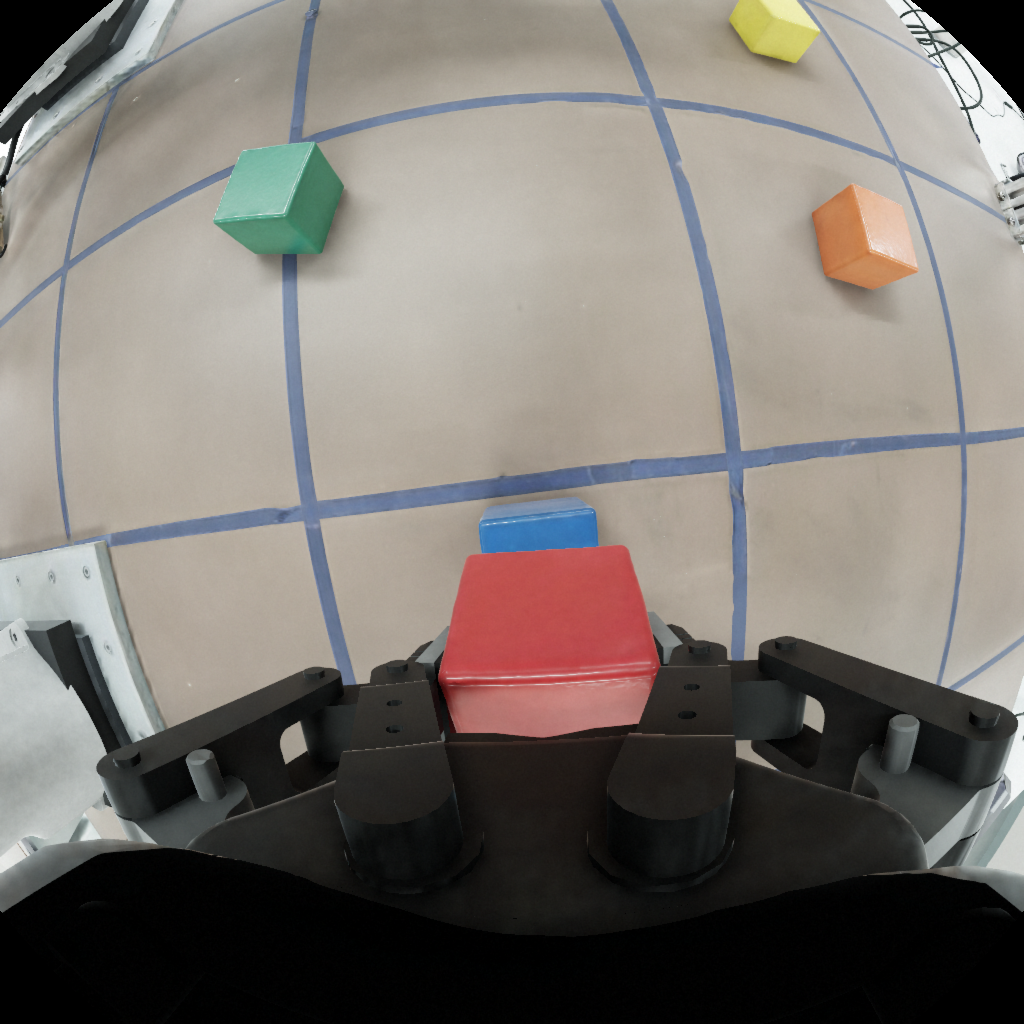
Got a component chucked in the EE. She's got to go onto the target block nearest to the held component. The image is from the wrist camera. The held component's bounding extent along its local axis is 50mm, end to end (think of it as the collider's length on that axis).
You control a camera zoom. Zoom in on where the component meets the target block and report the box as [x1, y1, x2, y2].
[330, 420, 740, 830]
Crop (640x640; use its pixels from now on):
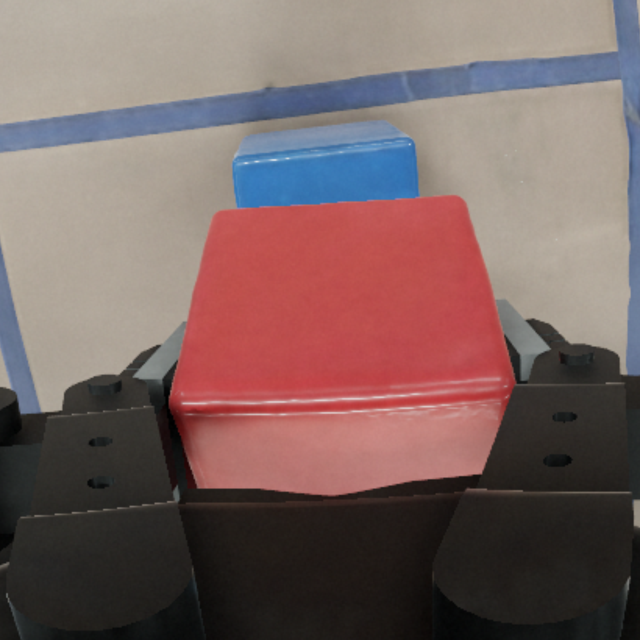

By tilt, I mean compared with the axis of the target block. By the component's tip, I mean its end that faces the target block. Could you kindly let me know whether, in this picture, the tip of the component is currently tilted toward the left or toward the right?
The tip is tilted toward the right.

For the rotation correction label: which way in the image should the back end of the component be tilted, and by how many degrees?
Right, 8°

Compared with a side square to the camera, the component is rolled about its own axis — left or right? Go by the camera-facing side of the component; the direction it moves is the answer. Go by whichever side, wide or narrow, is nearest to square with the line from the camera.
Left

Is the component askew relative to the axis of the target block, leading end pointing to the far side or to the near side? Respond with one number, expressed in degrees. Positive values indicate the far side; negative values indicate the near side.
-20

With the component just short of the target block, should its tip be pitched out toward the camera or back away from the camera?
Back away from the camera
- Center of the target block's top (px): (332, 240)
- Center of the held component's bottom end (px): (344, 293)
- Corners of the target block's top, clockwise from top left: (229, 161), (415, 139), (428, 313), (253, 334)
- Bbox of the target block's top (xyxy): [229, 139, 428, 334]
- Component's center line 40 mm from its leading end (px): (347, 448)
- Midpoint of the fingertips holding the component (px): (347, 367)
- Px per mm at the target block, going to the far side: 3.6
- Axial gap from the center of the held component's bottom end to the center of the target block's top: 41 mm
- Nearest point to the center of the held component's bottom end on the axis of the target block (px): (345, 293)
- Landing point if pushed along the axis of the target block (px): (331, 240)
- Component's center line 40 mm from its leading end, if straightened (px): (365, 379)
